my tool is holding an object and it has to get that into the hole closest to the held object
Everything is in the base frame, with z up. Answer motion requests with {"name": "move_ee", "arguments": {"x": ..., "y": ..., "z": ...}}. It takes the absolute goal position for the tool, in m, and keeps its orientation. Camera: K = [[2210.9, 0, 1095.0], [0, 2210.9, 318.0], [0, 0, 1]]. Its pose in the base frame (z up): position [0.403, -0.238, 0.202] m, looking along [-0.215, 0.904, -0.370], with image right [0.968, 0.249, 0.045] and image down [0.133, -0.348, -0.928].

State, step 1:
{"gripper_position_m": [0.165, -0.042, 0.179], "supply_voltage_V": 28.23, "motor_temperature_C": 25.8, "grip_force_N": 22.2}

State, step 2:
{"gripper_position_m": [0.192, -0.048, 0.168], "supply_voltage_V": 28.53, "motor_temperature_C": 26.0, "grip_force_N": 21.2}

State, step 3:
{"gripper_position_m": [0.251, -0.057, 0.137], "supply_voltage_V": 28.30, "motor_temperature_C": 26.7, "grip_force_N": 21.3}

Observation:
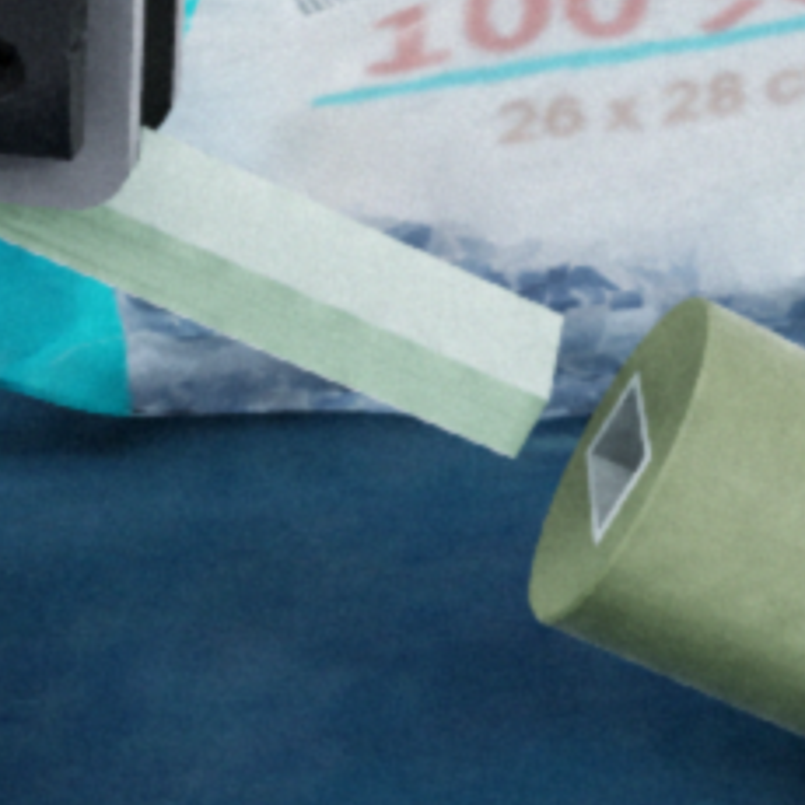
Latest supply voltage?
28.30 V
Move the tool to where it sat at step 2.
{"name": "move_ee", "arguments": {"x": 0.192, "y": -0.048, "z": 0.168}}
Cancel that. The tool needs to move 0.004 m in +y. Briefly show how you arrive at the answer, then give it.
Now at [0.251, -0.057, 0.137]
Move by [0.000, 0.004, 0.000]
x: 0.251 + 0.000 = 0.251
y: -0.057 + 0.004 = -0.053
z: 0.137 + 0.000 = 0.137
So: {"name": "move_ee", "arguments": {"x": 0.251, "y": -0.053, "z": 0.137}}
